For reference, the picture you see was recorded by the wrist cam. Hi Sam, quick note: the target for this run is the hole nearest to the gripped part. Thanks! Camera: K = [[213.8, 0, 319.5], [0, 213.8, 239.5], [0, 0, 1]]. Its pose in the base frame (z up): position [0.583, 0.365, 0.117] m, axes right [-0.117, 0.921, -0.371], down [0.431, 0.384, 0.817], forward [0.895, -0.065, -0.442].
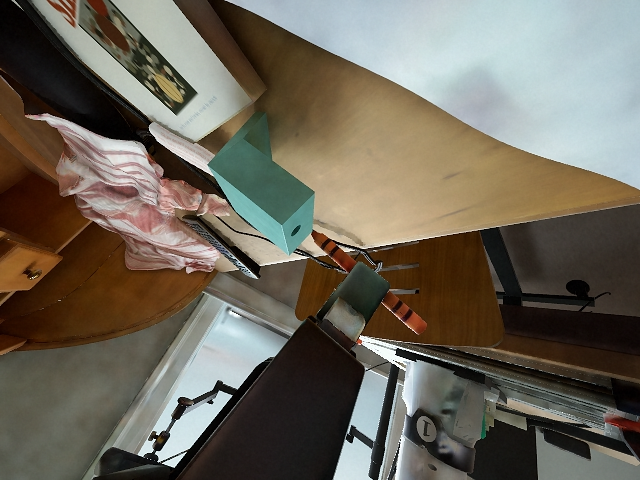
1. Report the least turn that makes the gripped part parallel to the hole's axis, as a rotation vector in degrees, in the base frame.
[-4, 0, -1]

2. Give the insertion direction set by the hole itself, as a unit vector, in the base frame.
[0.00, -0.96, -0.30]

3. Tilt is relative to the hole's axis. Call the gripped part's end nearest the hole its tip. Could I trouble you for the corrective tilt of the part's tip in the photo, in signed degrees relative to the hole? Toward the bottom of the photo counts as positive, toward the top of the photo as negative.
+3°

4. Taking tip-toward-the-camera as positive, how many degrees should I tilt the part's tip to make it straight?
2 degrees

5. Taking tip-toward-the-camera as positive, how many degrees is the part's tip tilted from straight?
-2 degrees
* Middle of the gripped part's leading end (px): (312, 232)
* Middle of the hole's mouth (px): (296, 230)
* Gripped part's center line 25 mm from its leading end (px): (343, 259)
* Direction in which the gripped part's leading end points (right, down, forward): [-0.73, -0.64, 0.23]
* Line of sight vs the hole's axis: 72°
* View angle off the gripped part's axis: 74°
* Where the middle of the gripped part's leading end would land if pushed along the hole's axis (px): (301, 223)
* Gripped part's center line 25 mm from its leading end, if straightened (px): (344, 258)
